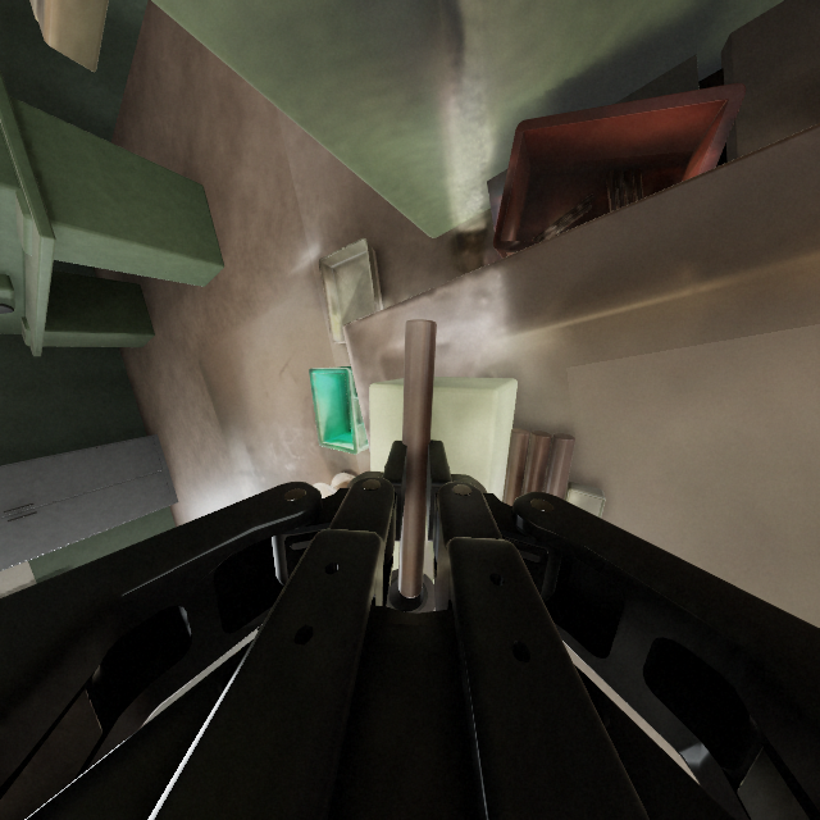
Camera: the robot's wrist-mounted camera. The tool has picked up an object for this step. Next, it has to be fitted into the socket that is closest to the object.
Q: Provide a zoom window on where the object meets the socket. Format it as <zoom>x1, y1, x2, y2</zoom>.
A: <zoom>340, 500, 470, 630</zoom>
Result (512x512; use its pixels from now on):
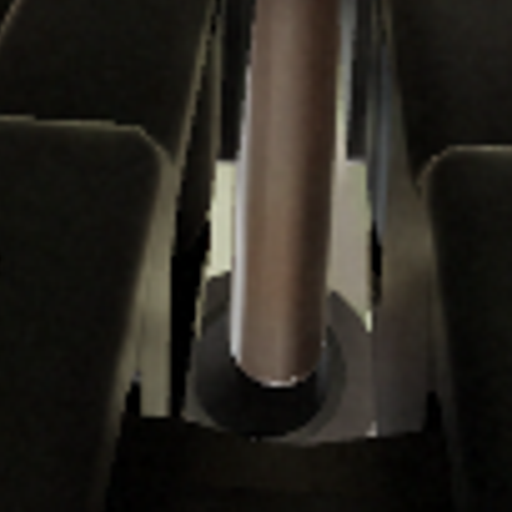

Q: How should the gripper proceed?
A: It's lined up and straight, so push it straight in.

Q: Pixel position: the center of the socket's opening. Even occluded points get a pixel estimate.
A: [261, 367]

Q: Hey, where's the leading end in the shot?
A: [277, 343]

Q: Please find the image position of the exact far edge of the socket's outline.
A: [263, 304]

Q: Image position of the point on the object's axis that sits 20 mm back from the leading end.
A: [282, 208]

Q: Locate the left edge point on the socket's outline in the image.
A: [190, 365]

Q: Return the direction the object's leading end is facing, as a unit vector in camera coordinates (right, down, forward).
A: [-0.03, 0.98, 0.22]

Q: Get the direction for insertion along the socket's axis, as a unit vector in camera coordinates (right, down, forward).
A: [-0.02, 0.97, 0.24]

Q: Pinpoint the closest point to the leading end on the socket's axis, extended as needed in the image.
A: [261, 351]

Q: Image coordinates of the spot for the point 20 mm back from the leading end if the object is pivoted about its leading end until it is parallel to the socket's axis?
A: [280, 210]
